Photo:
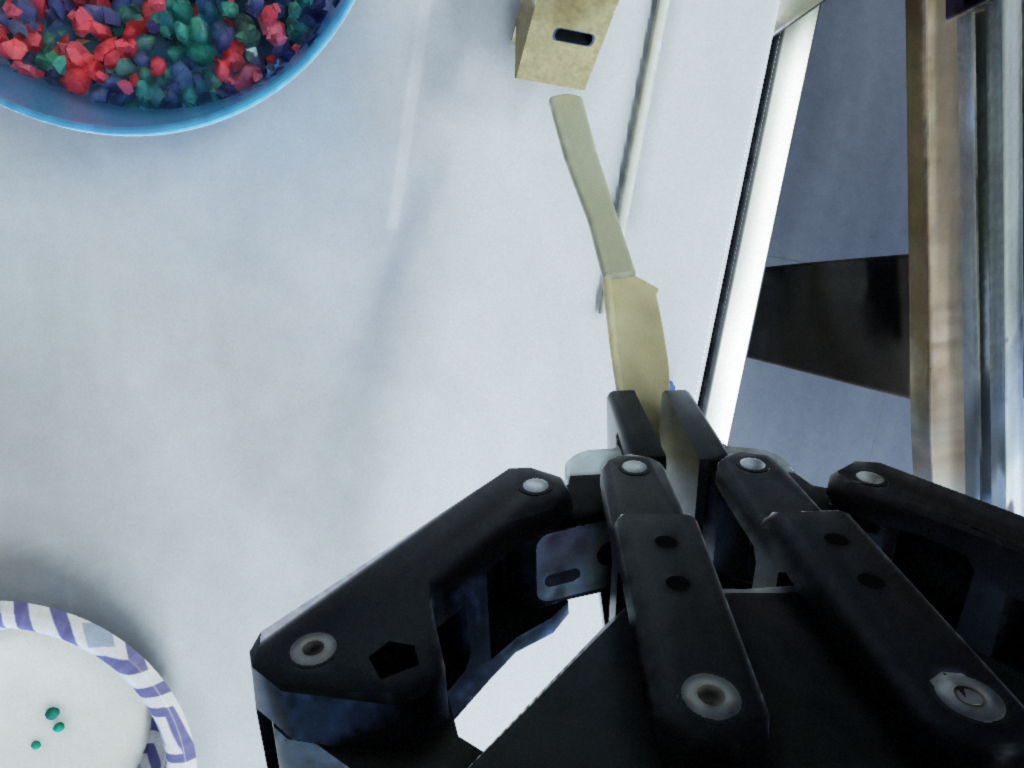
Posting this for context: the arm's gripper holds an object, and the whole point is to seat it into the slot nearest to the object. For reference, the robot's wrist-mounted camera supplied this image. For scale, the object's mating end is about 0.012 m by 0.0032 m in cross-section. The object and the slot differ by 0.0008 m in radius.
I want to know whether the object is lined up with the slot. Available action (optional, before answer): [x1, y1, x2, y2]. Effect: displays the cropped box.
[470, 0, 680, 210]
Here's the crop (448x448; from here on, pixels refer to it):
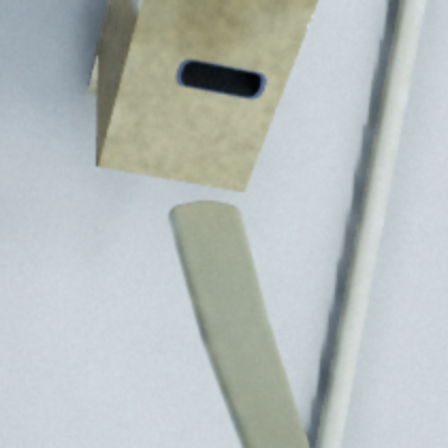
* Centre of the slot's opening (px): [221, 79]
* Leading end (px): [201, 205]
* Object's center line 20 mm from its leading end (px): [220, 286]
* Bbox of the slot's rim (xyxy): [181, 61, 260, 96]
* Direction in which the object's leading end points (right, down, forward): [-0.10, -0.84, 0.53]
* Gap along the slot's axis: 25 mm
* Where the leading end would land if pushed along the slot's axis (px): [198, 93]

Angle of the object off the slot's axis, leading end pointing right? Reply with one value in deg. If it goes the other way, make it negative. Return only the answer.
-7

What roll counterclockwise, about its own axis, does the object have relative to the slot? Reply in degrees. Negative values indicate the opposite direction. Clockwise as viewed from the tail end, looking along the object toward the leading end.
8

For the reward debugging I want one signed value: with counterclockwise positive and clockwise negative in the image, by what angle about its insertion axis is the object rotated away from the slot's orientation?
8°

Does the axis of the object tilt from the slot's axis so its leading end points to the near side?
No

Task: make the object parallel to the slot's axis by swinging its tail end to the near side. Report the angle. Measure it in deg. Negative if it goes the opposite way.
-7

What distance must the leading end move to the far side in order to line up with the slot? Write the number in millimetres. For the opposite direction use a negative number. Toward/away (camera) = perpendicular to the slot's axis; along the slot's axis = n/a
-2

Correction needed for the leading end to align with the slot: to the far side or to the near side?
Near side
